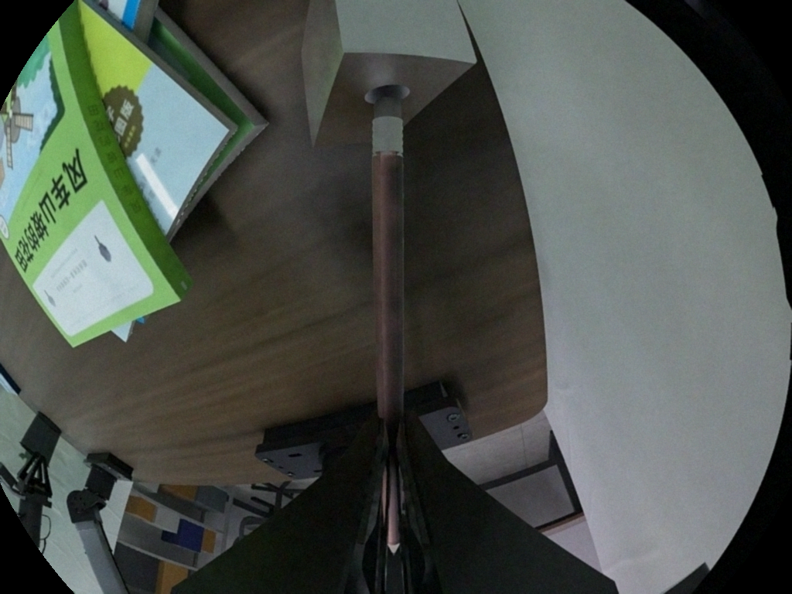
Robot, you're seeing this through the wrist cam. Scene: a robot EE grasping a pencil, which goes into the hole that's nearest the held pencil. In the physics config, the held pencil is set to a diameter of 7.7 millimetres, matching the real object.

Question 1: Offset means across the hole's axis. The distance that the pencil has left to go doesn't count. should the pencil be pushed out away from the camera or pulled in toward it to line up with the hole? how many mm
pulled in toward the camera, 2.2 mm

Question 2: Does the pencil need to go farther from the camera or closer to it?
Closer to the camera, by 2.2 mm.

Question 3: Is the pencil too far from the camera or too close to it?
Too far from the camera, by 2.2 mm.

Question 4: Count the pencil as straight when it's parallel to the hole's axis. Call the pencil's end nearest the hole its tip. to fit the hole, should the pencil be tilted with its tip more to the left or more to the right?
left

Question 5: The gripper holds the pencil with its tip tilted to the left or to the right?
The tip is tilted to the right.

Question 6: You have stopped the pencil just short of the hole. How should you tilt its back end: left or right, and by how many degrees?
Right, 9°
